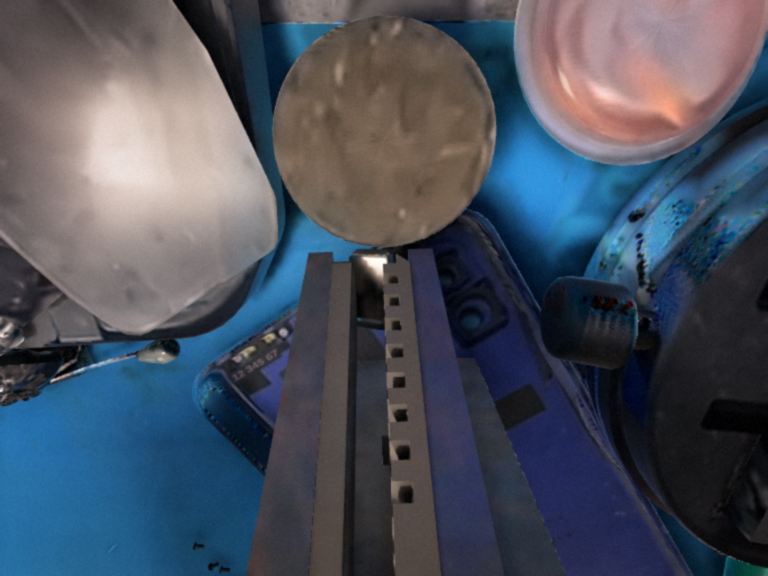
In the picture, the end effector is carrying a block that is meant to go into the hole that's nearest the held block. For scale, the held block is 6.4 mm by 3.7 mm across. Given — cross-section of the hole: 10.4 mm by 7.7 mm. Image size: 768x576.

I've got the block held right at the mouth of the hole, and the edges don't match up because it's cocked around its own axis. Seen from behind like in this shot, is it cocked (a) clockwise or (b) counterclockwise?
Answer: a
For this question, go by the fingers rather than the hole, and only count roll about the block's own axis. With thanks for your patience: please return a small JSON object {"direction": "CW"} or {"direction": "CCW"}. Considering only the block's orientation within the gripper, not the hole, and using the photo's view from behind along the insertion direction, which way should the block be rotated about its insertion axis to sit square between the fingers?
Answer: {"direction": "CCW"}
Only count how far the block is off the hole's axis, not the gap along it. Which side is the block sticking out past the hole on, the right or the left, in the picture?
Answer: left
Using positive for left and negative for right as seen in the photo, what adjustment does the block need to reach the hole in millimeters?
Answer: -6.0 mm
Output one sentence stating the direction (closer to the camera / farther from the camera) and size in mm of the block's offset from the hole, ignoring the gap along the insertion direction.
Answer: The block is 1.4 mm farther from the camera.
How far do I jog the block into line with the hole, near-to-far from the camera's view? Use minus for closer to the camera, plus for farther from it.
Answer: -1.4 mm
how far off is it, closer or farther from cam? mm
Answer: farther, 1.4 mm
